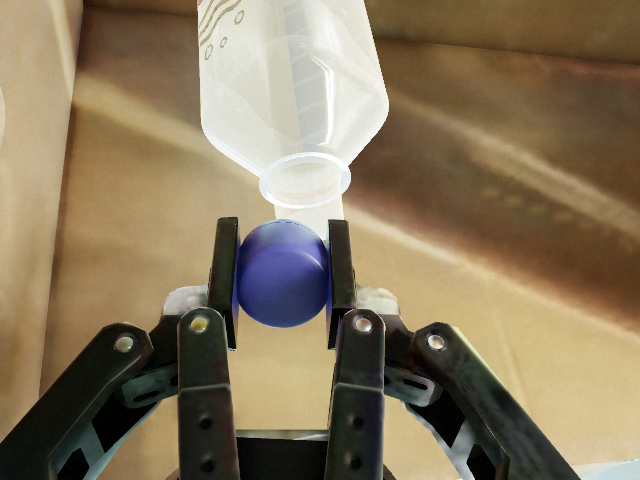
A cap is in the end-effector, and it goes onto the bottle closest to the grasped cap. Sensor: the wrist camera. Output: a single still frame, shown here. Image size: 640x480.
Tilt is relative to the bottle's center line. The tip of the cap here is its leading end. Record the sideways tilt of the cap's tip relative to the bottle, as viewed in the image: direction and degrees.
Right, 1.8°

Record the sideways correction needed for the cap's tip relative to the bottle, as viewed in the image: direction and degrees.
Left, 1.8°

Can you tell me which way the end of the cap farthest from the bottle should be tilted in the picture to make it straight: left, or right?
Right

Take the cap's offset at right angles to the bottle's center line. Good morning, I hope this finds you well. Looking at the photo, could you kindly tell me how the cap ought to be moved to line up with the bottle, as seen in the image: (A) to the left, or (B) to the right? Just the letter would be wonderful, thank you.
B

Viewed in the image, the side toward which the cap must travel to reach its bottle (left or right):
Right

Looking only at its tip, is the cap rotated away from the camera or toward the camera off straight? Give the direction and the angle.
Away from the camera, 37.4°
